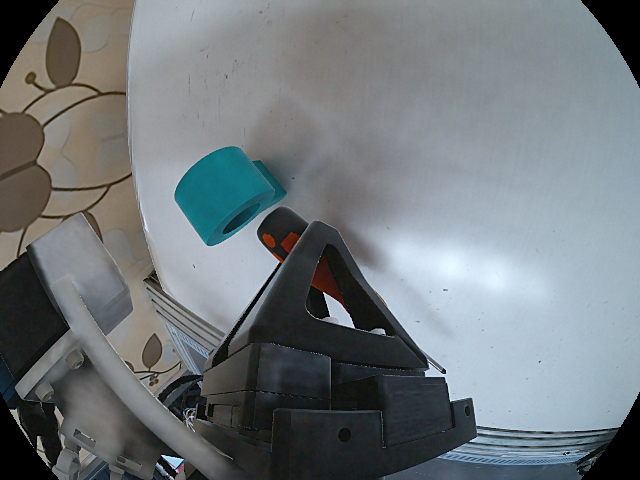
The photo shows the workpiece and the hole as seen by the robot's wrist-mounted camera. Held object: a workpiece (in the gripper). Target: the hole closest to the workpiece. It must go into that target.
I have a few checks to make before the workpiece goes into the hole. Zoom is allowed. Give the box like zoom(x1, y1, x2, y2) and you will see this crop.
zoom(170, 90, 380, 300)
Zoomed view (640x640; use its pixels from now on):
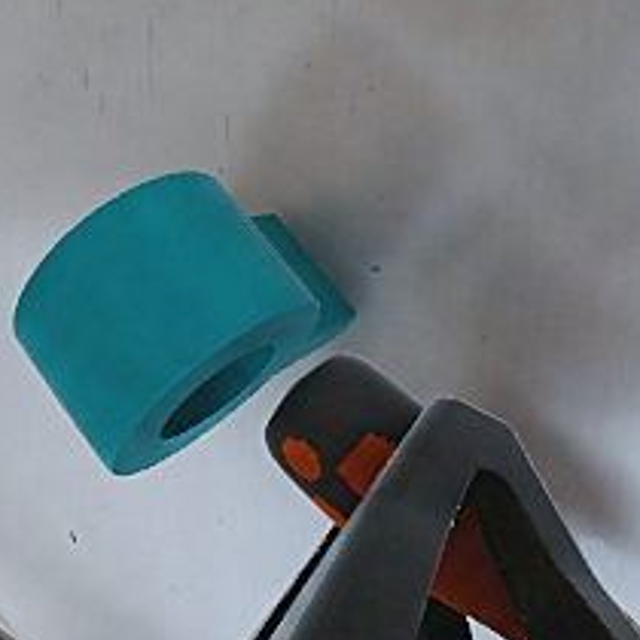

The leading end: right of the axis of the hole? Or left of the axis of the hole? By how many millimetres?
11 mm right

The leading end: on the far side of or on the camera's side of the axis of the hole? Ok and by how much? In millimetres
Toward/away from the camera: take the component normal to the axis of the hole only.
Unclear from this view: probably between 7 mm to the camera's side and 4 mm to the far side. A closer look or another angle would help.

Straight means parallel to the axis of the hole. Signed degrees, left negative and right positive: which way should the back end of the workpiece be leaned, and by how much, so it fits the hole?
-8°

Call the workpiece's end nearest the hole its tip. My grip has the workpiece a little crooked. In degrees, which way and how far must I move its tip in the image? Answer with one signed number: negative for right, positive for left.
-8°

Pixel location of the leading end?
(295, 386)

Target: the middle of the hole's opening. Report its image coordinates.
(218, 392)

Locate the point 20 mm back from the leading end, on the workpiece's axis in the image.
(382, 466)

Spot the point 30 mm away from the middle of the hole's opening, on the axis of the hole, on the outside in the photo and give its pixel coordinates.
(325, 526)

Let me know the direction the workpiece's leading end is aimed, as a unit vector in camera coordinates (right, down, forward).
[-0.74, -0.67, -0.06]

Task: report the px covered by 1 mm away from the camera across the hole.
1.2

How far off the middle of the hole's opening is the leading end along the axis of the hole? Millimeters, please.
9 mm

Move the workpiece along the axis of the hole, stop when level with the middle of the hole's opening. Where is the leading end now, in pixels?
(264, 348)

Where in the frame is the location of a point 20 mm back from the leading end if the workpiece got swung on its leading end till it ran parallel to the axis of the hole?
(370, 478)
